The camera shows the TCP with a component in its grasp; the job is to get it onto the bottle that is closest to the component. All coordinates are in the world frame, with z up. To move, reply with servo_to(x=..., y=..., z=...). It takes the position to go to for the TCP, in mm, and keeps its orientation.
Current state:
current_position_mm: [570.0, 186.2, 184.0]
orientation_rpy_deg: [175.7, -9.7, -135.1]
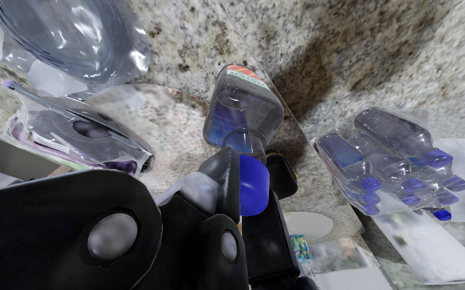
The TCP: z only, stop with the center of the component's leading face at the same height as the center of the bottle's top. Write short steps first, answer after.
Now at [570.0, 186.2, 184.0]
Move by [0.0, 0.0, -6.3]
x: 570.0 + 0.0 = 570.0
y: 186.2 + 0.0 = 186.2
z: 184.0 - 6.3 = 177.7
Final answer: servo_to(x=570.0, y=186.2, z=177.7)
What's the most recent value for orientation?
[175.7, -9.7, -135.1]
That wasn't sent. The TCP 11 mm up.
servo_to(x=570.0, y=186.2, z=195.0)
